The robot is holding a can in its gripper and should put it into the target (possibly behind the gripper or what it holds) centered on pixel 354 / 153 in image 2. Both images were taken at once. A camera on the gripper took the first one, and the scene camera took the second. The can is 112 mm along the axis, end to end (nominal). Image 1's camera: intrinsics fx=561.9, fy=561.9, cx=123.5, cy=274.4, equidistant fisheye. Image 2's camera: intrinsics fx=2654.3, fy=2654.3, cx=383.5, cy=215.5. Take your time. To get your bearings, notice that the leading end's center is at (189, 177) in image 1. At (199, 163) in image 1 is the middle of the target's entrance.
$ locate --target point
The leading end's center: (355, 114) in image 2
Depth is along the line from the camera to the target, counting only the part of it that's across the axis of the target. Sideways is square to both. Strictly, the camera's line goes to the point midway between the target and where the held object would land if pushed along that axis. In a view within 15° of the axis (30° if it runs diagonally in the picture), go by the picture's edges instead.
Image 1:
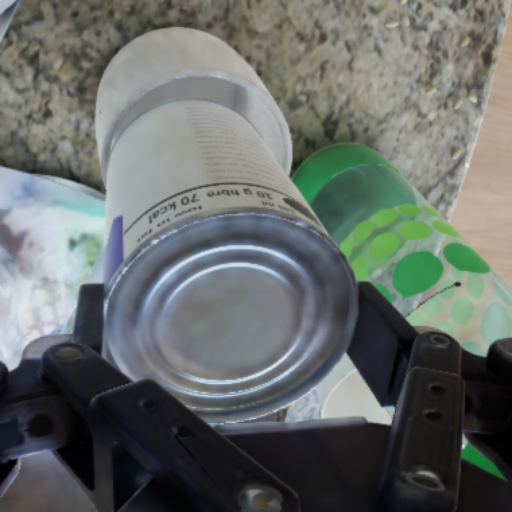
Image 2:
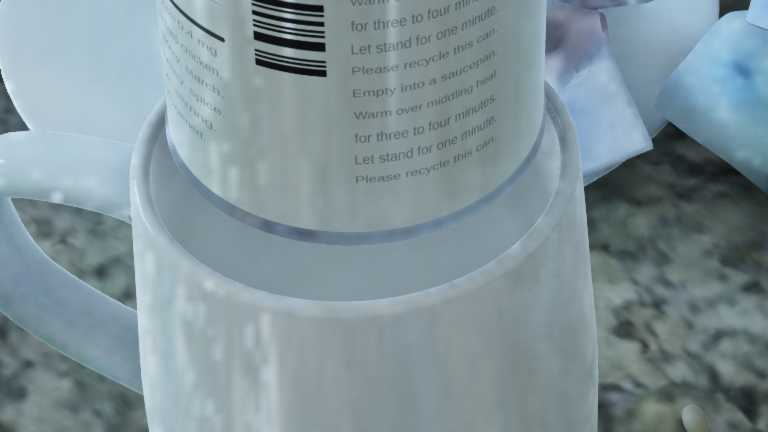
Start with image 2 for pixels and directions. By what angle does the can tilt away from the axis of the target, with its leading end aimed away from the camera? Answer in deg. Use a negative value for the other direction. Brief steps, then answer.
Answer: If it were straight, the can would be seen about 50° from end-on
It's seen about 49° from end-on
Its back end leans 50 - 49 = 1° nearer to the camera, so its leading end points further from the camera
So: 1
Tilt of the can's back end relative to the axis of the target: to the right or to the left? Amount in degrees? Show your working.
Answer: Leading end at (355, 114)
20 mm back along its center line: (353, 36)
If it were straight, that would be at (350, 35)
The difference has a component of 3.1 px to the right
At about 5.2 px/mm, that's 3.1 / 5.2 = 0.6 mm
Its back end leans asin(0.6 / 20) = 2° that way, so its leading end points to the left
So: 2 deg right
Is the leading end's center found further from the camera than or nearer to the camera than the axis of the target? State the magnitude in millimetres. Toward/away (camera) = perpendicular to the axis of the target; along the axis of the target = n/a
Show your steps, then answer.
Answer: Image 2: leading end at (355, 114), target at (354, 153)
Image 1: leading end at (189, 177), target at (199, 163)
Let g be the gap along the axis, d the offset away from image 2's camera, and s the offset to the right in image 2
s ≈ 0.9 mm
In image 2 it looks 7.7 mm out along the axis: 0.75 g + 0.66 d = 7.7
In image 1 it looks -6.5 mm across the axis (right is positive): -0.83 d - 0.56 s = -6.5
Solving: g = 3.9 mm, d = 7.2 mm
So: 7.2 mm further
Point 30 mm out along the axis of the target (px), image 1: (209, 191)
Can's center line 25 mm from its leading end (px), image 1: (196, 200)
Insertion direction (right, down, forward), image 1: [-0.03, -0.56, 0.83]
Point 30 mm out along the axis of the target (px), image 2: (345, 34)
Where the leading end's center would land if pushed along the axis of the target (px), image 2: (357, 129)
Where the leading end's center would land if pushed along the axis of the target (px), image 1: (188, 174)
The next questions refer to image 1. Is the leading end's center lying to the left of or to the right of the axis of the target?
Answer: Left
